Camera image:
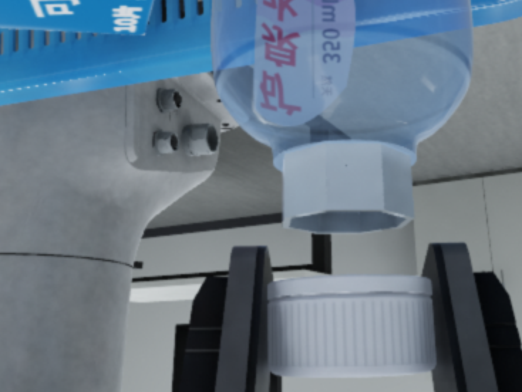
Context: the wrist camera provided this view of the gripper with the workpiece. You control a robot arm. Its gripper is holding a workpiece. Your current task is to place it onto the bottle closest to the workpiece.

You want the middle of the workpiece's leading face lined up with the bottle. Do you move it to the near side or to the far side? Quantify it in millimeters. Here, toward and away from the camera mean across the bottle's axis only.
4.0 mm to the near side
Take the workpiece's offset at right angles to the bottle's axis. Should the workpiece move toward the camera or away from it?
toward
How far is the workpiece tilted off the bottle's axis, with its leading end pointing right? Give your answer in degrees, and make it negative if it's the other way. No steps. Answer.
0
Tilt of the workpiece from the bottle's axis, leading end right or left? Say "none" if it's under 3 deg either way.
none
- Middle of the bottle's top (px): (346, 223)
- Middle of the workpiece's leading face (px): (348, 282)
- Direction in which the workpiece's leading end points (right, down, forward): [-0.02, -0.95, 0.32]
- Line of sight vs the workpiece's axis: 85 deg
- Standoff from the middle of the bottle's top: 11.4 mm
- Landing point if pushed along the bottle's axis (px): (346, 226)
